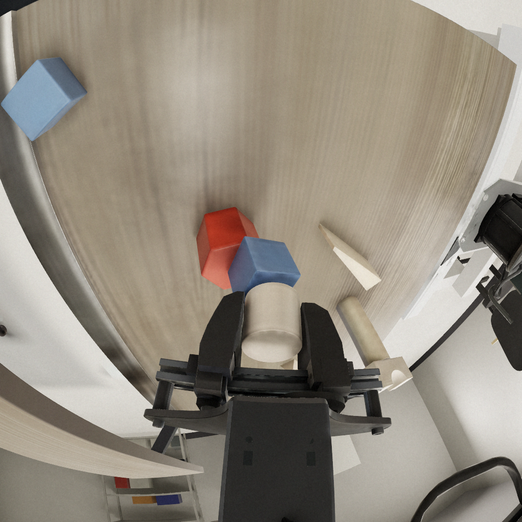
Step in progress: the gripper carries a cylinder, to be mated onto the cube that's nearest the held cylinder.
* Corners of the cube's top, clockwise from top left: (256, 269), (302, 275), (278, 310), (235, 308)
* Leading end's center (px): (272, 301)

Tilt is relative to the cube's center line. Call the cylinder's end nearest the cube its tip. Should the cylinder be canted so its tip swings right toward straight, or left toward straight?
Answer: Left

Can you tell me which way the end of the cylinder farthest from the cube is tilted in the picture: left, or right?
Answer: Left
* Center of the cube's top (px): (268, 292)
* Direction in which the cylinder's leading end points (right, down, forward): [0.03, -0.65, 0.76]
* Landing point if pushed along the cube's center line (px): (269, 292)
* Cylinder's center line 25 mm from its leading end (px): (272, 340)
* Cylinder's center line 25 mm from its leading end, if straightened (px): (287, 340)

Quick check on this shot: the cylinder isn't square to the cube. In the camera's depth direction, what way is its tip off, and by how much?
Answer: Away from the camera, 8.1°
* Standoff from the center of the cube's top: 7 mm
